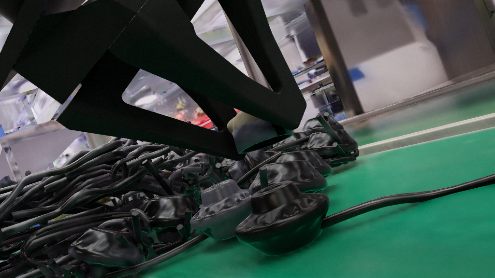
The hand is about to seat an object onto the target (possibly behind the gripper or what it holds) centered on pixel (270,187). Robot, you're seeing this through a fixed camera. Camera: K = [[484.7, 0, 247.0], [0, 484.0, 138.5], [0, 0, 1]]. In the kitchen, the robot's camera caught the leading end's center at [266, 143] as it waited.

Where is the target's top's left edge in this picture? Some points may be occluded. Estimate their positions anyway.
[249, 196]
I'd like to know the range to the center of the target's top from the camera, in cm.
19.9 cm
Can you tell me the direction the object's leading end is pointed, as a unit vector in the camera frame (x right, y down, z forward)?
[0.33, 0.93, -0.15]
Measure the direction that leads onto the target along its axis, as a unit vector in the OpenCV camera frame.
[0.37, 0.93, 0.01]
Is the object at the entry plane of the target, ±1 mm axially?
No
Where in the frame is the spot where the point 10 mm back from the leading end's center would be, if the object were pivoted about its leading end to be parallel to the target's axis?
[257, 121]
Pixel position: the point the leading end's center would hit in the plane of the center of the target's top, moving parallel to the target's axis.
[281, 181]
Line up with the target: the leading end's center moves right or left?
Left
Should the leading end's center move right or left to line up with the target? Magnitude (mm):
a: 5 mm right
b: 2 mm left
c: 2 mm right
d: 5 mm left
d
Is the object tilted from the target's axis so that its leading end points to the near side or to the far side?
Near side
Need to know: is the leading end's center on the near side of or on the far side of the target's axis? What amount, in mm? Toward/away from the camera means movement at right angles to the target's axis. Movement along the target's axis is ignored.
Can't tell exactly from this view: somewhere between 3 mm to the near side and 11 mm to the far side. A closer look or another angle would help.
